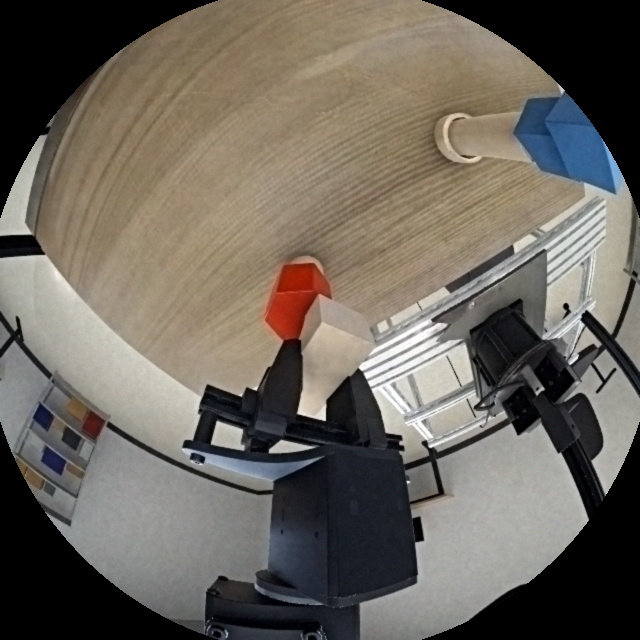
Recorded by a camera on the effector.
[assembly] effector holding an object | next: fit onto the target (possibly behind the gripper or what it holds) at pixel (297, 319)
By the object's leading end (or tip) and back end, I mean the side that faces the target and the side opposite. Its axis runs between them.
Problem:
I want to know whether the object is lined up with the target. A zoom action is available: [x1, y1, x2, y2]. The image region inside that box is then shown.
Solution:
[190, 250, 370, 430]
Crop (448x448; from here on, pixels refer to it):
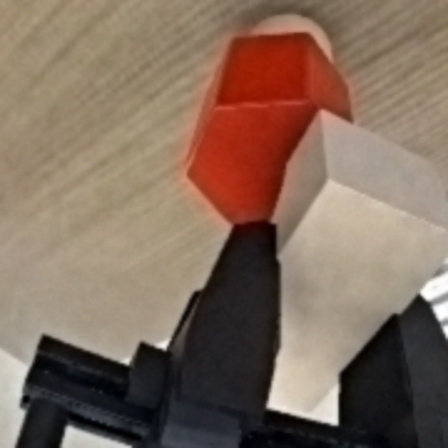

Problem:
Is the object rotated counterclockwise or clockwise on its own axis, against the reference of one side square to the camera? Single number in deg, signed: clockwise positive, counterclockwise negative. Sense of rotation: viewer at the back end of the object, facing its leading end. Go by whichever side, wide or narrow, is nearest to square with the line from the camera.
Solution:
+30

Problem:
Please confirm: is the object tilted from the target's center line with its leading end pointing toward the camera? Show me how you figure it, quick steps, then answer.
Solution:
If it were straight, the object would be seen about 43° from end-on
It's seen about 39° from end-on
Its back end leans 43 - 39 = 4° toward the camera, so its leading end points away from the camera
So: no

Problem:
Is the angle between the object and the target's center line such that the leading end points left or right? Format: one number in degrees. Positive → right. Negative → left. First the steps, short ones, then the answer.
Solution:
Leading end at (311, 236)
20 mm back along its center line: (314, 294)
If it were straight, that would be at (312, 299)
The difference has a component of 1.8 px right
At about 4.61 px/mm, that's 1.8 / 4.61 = 0.4 mm
Its back end leans asin(0.4 / 20) = 1° that way, so its leading end points left
So: -1

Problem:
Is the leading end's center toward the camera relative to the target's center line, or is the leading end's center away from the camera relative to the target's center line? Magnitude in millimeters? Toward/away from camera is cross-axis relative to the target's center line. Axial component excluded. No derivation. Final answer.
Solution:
away, 10.1 mm

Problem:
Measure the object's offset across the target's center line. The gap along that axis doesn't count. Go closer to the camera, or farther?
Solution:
Closer.

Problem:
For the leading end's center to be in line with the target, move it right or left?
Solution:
left

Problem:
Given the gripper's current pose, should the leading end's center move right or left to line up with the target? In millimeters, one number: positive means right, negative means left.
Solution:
-11.2
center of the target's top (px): (268, 172)
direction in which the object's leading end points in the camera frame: [-0.05, -0.54, 0.84]
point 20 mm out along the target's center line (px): (263, 226)
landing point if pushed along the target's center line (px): (311, 205)
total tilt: 5 degrees
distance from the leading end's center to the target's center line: 15.1 mm
